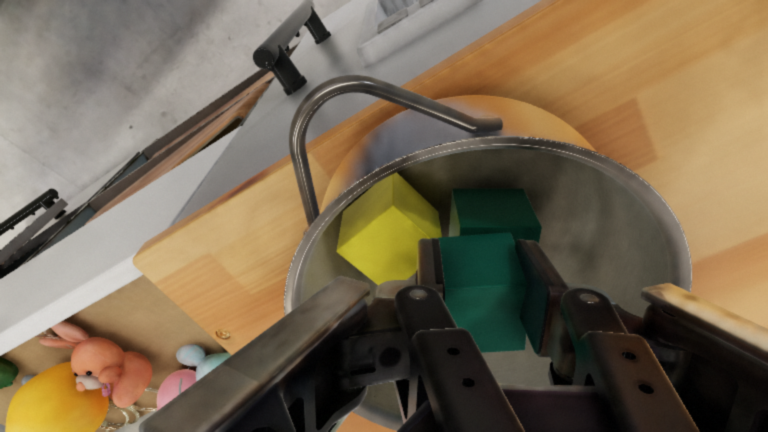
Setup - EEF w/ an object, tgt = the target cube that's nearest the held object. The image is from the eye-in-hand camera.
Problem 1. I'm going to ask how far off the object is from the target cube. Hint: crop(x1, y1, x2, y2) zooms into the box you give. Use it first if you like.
crop(340, 180, 570, 410)
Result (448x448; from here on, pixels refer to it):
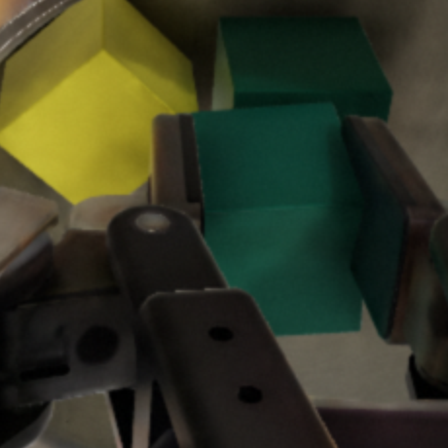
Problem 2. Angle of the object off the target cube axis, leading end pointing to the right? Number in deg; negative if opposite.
0
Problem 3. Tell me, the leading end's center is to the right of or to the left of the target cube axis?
Left
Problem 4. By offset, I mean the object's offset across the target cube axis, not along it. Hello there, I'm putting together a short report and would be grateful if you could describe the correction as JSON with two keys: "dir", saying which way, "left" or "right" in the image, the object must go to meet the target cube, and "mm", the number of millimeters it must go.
{"dir": "right", "mm": 10.2}
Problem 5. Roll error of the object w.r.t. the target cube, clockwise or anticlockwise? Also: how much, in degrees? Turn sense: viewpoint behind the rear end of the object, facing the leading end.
Anticlockwise, 5 deg
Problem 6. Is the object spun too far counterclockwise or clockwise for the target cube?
Counterclockwise
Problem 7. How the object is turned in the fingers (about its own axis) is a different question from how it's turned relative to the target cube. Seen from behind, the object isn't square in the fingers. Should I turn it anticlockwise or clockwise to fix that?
clockwise
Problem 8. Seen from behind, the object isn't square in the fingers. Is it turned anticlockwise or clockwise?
anticlockwise
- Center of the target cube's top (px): x=305, y=154
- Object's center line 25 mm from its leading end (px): x=273, y=258
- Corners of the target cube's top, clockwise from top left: x=234, y=90, x=395, y=90, x=371, y=214, x=223, y=213
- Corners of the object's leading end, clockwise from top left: x=173, y=111, x=333, y=100, x=328, y=222, x=181, y=231
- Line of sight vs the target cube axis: 39 deg
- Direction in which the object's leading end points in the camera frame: [0.02, -0.52, 0.85]
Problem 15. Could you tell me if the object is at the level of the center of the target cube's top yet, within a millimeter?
Yes
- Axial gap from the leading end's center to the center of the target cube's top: 0.6 mm
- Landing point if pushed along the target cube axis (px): x=253, y=167
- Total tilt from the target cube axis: 1 deg
